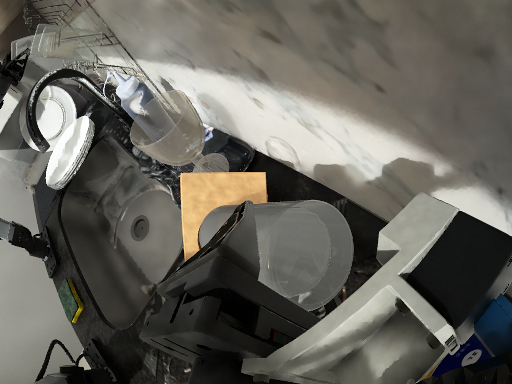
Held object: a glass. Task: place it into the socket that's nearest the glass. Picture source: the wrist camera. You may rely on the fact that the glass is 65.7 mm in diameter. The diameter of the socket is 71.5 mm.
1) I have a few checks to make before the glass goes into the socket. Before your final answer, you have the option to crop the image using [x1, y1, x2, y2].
[130, 140, 360, 370]
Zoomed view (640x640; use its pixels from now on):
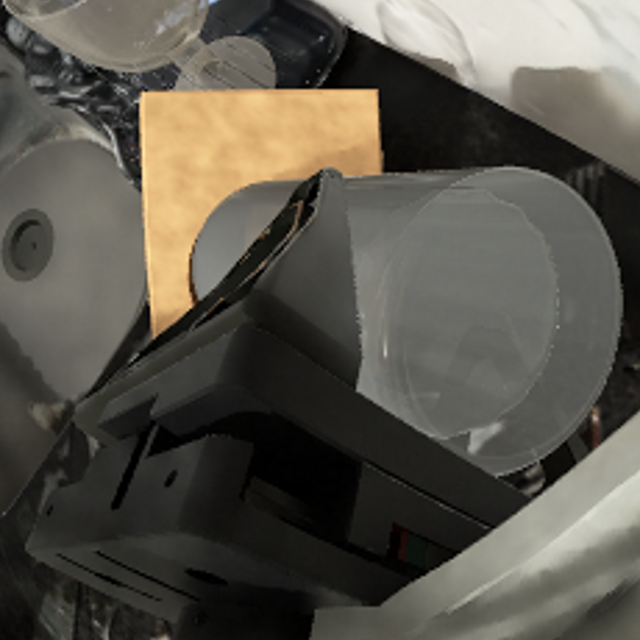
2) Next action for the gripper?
Tilt the glass's back end 5.7 deg left, pivoting on its leading end. Shift the glass 3.3 mm right and 5.6 mm toward the bottom of the picture. Then slide it straight in.
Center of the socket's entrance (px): (275, 274)
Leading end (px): (275, 265)
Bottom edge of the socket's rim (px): (276, 357)
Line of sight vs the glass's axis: 19.5 deg
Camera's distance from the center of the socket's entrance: 26.5 cm
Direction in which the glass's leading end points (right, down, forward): [-0.43, 0.08, 0.90]
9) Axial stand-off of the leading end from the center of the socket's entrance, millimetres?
Unclear from this far: probably 0 to 26 mm. A closer look would settle it.
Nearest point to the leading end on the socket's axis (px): (284, 279)
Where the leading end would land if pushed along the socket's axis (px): (266, 260)
